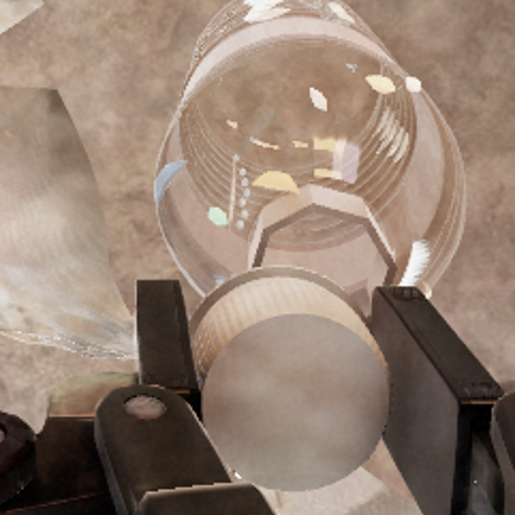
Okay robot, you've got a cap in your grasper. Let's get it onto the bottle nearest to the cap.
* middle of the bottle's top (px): [321, 273]
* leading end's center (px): [276, 358]
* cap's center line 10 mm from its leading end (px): [288, 386]

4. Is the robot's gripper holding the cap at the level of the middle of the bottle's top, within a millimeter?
no
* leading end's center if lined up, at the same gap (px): [327, 305]
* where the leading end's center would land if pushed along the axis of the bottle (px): [274, 323]

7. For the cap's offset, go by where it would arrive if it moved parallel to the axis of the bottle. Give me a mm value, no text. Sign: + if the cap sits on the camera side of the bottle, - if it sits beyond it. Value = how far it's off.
-8.1

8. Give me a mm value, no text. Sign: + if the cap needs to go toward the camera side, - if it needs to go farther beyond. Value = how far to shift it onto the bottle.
8.1

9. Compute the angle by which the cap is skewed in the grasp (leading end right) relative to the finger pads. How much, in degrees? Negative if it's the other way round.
+0.4

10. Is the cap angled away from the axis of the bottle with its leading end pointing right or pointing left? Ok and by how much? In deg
8.7° left
